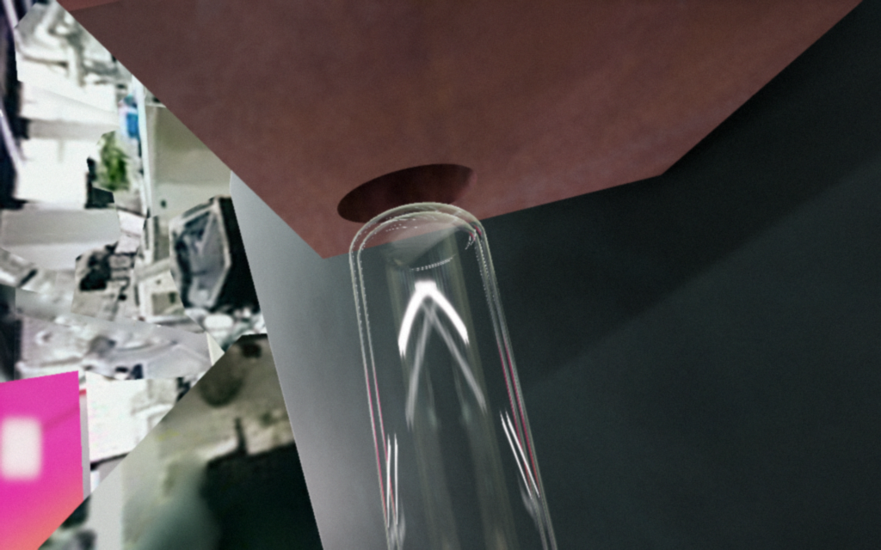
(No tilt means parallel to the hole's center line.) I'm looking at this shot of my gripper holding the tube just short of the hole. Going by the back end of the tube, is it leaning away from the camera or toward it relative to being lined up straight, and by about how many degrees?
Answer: Toward the camera, 4°
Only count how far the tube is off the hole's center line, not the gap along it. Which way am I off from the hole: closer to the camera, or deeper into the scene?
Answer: Deeper into the scene.
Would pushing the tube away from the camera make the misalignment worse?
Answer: Yes
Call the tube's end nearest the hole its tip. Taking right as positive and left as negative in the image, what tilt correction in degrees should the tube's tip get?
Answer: -4°
